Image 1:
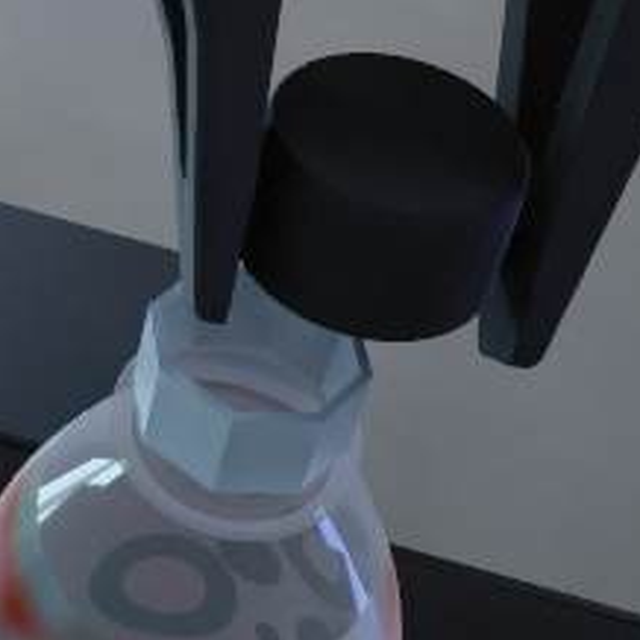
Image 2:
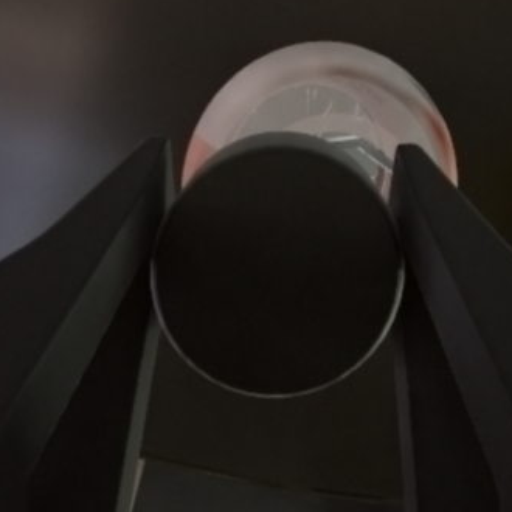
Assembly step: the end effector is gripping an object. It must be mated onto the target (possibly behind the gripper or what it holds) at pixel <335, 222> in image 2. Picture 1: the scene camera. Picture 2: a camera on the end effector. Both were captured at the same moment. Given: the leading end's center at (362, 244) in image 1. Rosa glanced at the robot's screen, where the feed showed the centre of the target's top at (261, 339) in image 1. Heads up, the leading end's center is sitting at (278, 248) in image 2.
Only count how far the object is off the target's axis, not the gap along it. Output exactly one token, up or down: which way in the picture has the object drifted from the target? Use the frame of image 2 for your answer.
down
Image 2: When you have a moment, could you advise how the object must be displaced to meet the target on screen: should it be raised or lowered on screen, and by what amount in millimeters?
Raised, 1.4 mm
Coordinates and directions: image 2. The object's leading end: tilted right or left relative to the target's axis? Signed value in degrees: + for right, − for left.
0
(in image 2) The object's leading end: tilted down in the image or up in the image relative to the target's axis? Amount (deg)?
Up, 4 degrees
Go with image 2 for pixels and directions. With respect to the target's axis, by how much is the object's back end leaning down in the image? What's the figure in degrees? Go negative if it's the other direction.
4
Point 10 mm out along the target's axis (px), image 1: (278, 279)
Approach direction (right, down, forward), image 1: [-0.11, 0.75, 0.65]
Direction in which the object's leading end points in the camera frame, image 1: [-0.12, 0.79, 0.60]
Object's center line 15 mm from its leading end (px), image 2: (277, 278)
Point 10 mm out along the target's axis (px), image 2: (340, 232)
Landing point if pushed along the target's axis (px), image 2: (279, 231)
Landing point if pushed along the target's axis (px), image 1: (332, 339)
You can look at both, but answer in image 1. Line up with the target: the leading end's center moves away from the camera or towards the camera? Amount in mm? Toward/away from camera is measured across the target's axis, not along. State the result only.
Towards, 3.6 mm
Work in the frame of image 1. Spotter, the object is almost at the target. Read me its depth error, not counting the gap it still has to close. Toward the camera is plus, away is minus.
-3.6 mm
